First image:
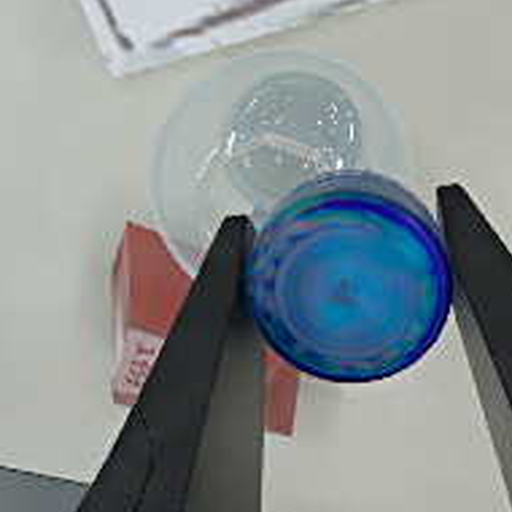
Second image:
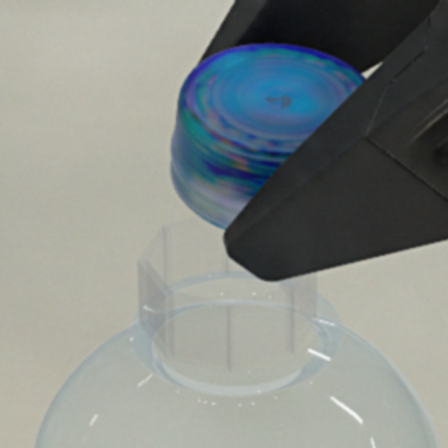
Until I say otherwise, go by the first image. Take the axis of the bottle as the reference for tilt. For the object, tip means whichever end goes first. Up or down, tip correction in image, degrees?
Down 4.8°
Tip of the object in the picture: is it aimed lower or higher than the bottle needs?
higher
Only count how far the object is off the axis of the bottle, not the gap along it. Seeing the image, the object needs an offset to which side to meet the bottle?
The left
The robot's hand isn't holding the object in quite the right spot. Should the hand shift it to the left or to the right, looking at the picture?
It should shift it to the left.
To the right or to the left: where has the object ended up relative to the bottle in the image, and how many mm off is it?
To the right, 15 mm
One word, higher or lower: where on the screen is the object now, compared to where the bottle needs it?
lower
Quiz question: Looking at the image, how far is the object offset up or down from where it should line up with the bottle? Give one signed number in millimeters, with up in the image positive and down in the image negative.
-7 mm
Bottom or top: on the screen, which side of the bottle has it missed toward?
bottom
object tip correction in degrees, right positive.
-5.3
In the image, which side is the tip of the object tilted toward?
Right
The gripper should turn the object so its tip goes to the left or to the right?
So the tip goes to the left.
